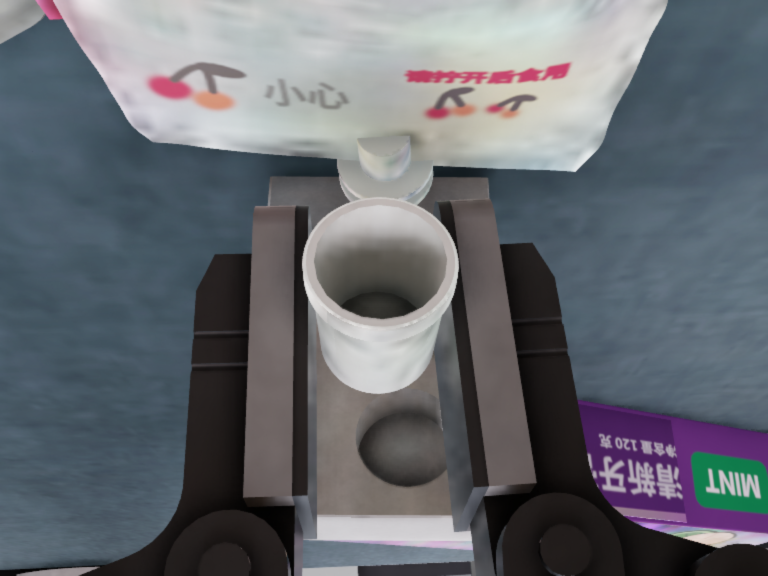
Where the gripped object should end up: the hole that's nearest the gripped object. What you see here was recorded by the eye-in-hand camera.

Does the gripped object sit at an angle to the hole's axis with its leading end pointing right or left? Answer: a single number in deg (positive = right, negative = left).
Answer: -1.2

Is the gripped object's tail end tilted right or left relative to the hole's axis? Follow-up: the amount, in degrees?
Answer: 1.2 degrees right

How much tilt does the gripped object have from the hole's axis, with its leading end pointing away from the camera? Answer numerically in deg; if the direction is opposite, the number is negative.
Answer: -1.1

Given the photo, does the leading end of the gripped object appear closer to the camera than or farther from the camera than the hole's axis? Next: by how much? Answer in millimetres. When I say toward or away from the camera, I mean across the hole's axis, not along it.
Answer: 5.2 mm closer

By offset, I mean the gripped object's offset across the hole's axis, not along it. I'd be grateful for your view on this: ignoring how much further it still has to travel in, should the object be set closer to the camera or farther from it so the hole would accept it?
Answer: farther
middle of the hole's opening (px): [406, 436]
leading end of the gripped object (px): [377, 346]
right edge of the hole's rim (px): [458, 437]
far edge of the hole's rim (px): [408, 388]
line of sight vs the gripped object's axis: 25.7 degrees
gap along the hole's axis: 50.8 mm
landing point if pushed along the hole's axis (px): [379, 462]
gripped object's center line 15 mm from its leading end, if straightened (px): [376, 292]
